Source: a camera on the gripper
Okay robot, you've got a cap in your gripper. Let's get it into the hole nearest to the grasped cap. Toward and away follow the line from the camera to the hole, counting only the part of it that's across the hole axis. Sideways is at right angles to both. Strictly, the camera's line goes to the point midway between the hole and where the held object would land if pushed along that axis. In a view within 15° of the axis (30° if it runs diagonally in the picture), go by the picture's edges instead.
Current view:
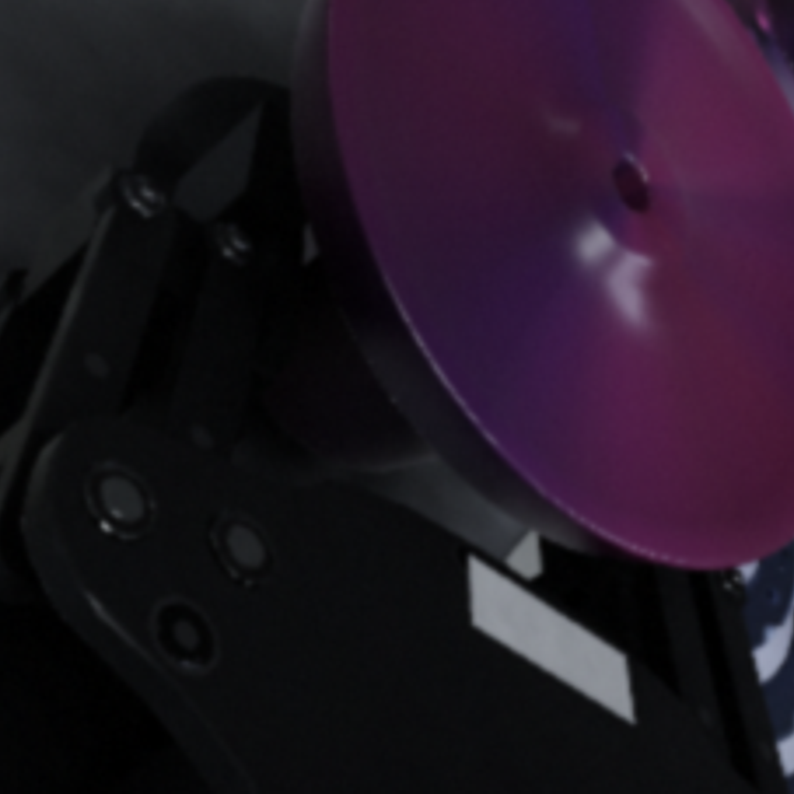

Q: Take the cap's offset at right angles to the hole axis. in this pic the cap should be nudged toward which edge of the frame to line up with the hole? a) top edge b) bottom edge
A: a

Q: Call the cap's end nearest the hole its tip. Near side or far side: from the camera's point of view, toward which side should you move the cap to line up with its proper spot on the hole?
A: Far side

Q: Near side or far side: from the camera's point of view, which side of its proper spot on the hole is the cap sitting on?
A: Near side

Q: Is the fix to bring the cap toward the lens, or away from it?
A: Away from the lens, 14 mm.
